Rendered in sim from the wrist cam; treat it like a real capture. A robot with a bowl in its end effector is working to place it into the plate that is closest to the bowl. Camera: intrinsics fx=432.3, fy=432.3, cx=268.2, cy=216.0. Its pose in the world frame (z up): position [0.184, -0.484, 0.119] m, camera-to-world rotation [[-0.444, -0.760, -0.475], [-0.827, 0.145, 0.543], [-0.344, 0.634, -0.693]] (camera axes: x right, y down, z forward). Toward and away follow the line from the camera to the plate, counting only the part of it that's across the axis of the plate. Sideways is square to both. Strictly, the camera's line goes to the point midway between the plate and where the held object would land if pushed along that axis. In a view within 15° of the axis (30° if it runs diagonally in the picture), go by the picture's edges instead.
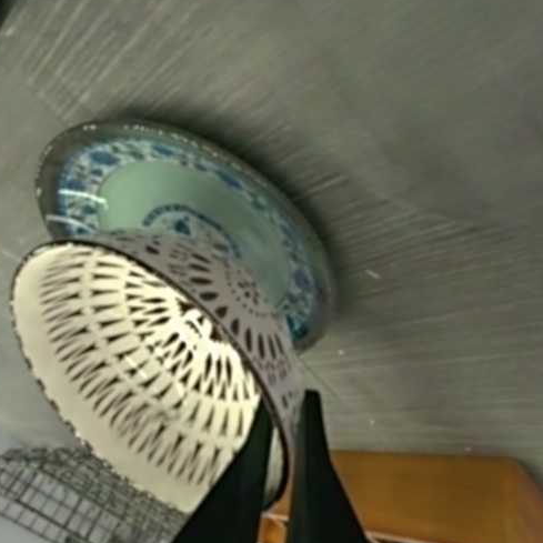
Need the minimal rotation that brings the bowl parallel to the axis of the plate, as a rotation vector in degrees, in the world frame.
[-1, -16, 0]

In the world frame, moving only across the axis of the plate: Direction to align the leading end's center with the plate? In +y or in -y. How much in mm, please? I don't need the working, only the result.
26.7 mm +y

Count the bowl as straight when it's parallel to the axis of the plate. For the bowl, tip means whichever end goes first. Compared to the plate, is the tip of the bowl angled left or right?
Right.

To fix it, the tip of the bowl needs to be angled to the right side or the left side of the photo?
It needs to be angled to the left side.

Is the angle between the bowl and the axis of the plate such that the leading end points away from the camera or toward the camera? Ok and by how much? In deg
10.2° away

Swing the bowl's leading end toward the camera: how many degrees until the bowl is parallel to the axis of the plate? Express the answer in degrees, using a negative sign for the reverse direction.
10.2

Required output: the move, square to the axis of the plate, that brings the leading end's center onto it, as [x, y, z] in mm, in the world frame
[13.4, 26.7, 0.0]

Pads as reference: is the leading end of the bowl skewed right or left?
Right

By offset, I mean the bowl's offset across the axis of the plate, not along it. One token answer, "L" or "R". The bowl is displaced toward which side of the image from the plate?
R

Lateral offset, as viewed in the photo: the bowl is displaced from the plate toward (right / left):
Right

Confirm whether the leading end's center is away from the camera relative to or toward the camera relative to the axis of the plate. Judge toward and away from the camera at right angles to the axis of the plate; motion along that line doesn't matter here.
Toward

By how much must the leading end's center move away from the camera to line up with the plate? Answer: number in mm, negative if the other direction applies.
13.4

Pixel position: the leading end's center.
(226,296)

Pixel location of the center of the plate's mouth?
(176,267)

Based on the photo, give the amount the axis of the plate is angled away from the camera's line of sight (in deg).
58.0

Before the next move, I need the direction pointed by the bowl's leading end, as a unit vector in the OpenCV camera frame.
[0.45, -0.40, 0.80]

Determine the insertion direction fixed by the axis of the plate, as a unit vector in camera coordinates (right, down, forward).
[0.34, -0.63, 0.69]

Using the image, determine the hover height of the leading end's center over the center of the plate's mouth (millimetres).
8.0

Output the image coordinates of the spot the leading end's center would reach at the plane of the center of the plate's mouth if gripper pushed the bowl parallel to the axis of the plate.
(233,283)
